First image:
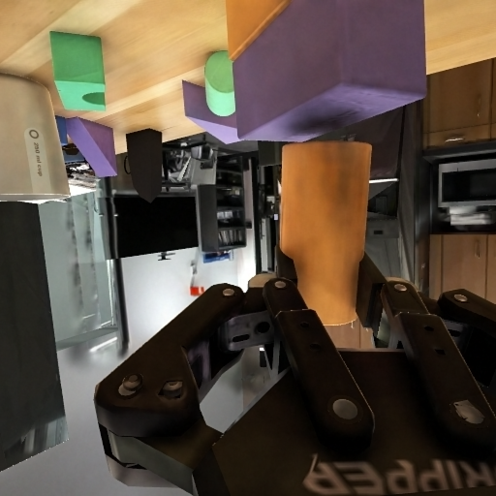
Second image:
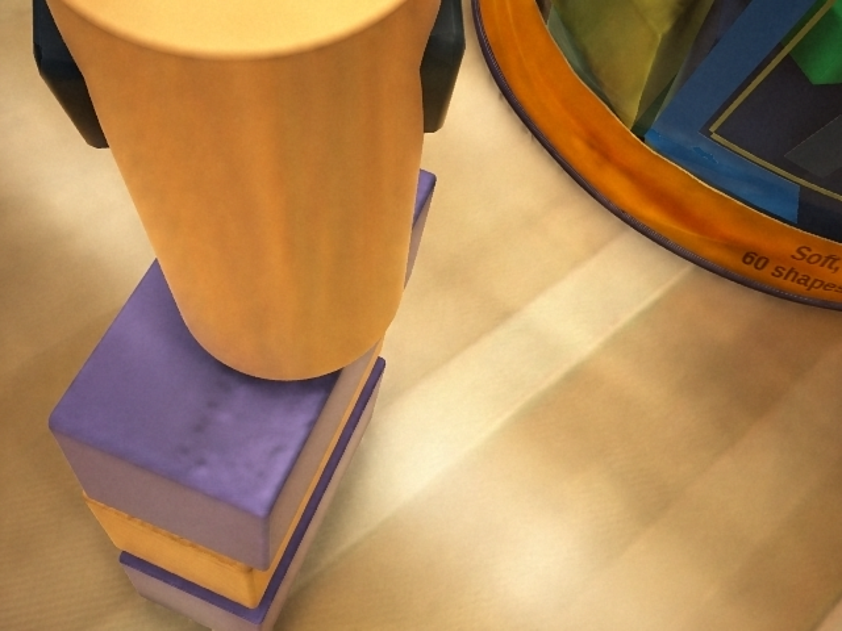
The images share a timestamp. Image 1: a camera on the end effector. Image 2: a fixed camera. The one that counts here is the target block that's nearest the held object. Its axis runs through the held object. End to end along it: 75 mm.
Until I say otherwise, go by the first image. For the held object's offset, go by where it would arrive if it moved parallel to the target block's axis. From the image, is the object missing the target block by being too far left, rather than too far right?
No
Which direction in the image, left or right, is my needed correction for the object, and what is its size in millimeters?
Left, 4 mm
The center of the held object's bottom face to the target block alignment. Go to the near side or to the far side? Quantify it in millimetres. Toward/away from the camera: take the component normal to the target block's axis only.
Near side, 5 mm
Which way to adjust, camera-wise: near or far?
Near.
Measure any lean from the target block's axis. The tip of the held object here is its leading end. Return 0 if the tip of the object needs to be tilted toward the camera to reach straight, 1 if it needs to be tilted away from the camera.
1
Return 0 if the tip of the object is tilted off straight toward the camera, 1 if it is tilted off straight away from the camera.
0
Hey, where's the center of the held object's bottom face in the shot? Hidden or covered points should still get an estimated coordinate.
(325, 145)
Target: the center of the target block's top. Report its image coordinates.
(316, 122)
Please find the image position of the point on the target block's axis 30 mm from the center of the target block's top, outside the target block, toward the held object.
(319, 194)
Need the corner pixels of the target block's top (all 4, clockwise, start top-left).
(236, 140), (342, 85), (428, 97), (301, 143)
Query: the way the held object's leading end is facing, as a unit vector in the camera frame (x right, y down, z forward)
[0.01, -0.98, -0.18]
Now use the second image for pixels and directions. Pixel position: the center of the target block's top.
(264, 281)
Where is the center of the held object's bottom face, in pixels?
(291, 273)
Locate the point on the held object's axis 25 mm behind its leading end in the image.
(281, 193)
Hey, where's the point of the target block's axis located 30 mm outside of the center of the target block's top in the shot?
(260, 176)
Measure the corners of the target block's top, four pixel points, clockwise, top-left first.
(259, 100), (440, 172), (270, 518), (41, 420)
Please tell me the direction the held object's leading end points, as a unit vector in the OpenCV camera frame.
[-0.08, 0.41, 0.91]
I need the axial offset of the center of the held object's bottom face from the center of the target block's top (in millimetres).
9 mm
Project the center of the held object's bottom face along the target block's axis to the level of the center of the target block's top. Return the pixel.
(291, 300)
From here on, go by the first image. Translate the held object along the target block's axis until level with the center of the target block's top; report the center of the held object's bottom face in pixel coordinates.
(325, 124)
